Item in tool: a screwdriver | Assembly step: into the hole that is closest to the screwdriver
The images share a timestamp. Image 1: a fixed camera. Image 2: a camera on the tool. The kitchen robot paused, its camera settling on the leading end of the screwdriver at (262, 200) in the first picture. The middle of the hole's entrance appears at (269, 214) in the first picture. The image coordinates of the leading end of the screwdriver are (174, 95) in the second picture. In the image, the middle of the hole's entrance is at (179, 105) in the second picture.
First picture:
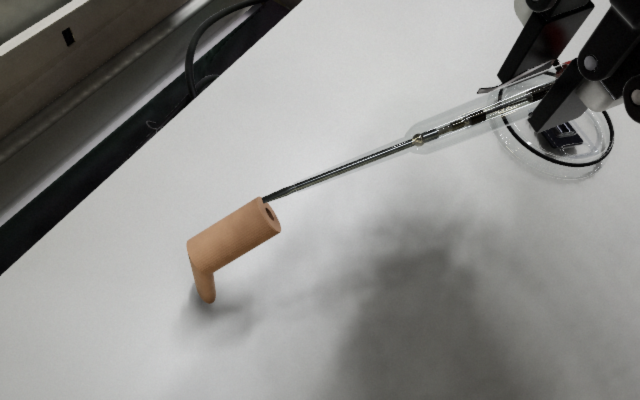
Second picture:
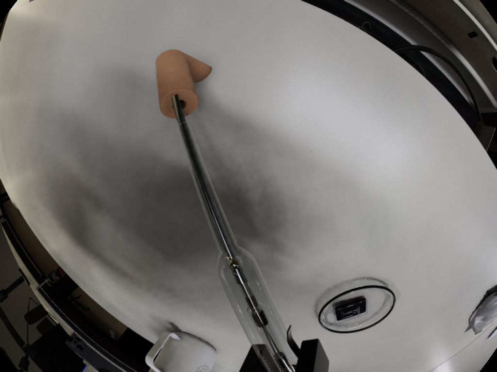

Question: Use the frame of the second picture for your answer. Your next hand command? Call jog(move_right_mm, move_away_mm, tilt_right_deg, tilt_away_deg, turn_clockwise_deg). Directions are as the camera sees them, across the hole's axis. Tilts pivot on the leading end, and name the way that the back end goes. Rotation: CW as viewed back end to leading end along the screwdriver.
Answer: jog(1.3, 7.5, -4, -14, 0)
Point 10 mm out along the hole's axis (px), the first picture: (290, 201)
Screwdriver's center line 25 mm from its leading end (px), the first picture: (322, 177)
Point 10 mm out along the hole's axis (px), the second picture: (183, 122)
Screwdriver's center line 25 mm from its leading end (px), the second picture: (192, 153)
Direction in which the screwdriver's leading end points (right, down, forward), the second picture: [-0.36, -0.93, 0.05]
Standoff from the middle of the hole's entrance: 2 mm
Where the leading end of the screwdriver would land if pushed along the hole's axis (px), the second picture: (173, 93)
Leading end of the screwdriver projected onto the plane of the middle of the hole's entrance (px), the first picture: (259, 202)
